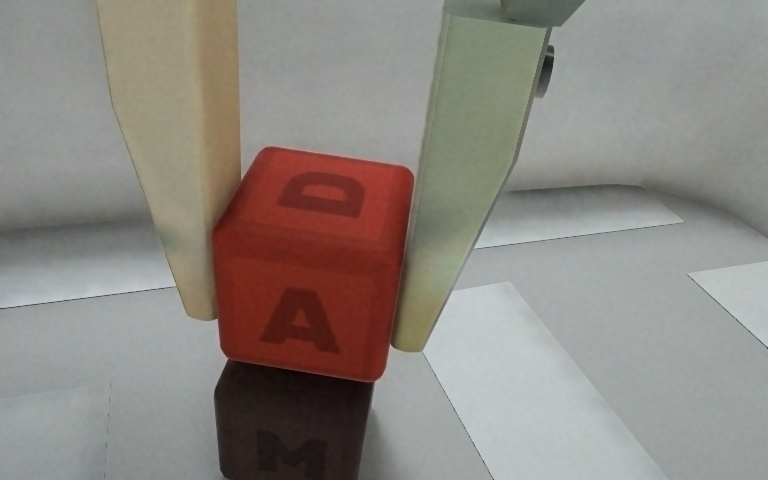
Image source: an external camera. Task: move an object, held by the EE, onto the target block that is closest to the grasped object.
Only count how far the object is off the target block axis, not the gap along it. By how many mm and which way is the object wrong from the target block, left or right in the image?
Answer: 2.2 mm right
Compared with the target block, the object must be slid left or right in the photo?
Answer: Left
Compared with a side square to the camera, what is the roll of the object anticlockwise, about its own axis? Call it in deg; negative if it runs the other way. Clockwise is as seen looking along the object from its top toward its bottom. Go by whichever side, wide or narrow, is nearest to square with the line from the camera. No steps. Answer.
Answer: -10
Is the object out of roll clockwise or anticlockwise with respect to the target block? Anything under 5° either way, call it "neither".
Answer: neither
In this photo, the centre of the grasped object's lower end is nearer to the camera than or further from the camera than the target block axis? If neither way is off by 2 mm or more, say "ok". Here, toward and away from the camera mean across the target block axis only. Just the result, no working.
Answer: ok
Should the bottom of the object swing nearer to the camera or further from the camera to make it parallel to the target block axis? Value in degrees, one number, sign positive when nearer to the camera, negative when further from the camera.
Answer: 1
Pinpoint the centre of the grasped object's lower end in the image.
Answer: [316, 319]
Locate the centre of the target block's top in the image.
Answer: [305, 347]
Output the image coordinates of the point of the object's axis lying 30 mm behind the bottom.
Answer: [322, 210]
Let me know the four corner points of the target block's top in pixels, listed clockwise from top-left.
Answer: [257, 292], [381, 312], [363, 415], [214, 389]
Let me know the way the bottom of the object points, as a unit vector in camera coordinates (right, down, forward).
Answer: [-0.10, 0.79, 0.61]
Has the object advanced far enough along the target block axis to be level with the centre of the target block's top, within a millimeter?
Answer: no
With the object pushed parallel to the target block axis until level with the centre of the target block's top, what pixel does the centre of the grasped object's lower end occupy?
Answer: [314, 347]
